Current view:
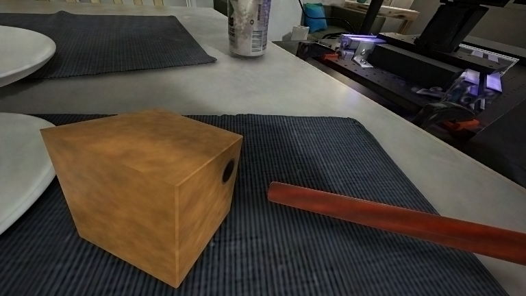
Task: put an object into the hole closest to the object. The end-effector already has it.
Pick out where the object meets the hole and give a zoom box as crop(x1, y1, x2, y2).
crop(180, 100, 340, 260)
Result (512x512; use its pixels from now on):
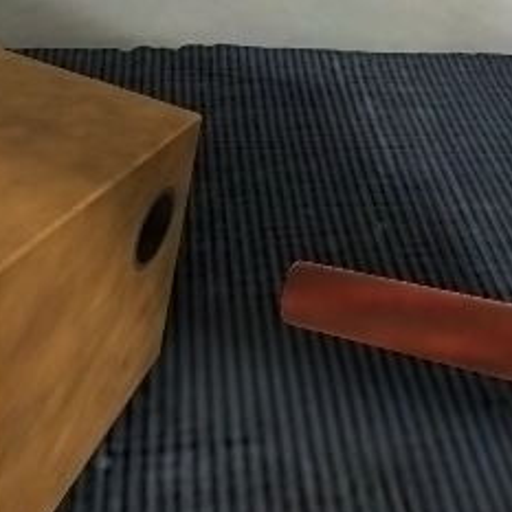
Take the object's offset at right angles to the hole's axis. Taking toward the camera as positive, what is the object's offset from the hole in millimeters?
1.8 mm
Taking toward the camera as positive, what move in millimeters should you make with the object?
-1.8 mm
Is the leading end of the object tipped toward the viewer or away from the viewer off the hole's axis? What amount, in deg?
away, 13.5 degrees
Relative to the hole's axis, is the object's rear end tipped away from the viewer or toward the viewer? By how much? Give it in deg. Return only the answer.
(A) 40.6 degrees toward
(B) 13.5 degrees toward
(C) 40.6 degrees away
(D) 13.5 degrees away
B
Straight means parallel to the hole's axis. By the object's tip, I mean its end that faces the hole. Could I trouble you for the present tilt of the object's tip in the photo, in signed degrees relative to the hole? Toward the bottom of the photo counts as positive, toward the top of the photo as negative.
+7.4°
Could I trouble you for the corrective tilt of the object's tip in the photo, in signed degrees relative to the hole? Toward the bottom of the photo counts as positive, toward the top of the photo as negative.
-7.4°
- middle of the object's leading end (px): (292, 291)
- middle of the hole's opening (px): (155, 228)
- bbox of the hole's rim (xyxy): [136, 193, 172, 263]
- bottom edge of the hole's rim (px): (141, 264)
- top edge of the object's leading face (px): (298, 260)
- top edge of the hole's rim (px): (169, 193)
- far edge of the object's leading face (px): (300, 293)
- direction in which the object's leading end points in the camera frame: [-0.92, -0.12, 0.37]
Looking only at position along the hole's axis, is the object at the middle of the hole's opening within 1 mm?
no
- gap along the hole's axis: 21.2 mm
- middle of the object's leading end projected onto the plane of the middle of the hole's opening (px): (147, 236)
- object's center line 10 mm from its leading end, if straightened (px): (365, 318)
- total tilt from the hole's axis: 15.3 degrees
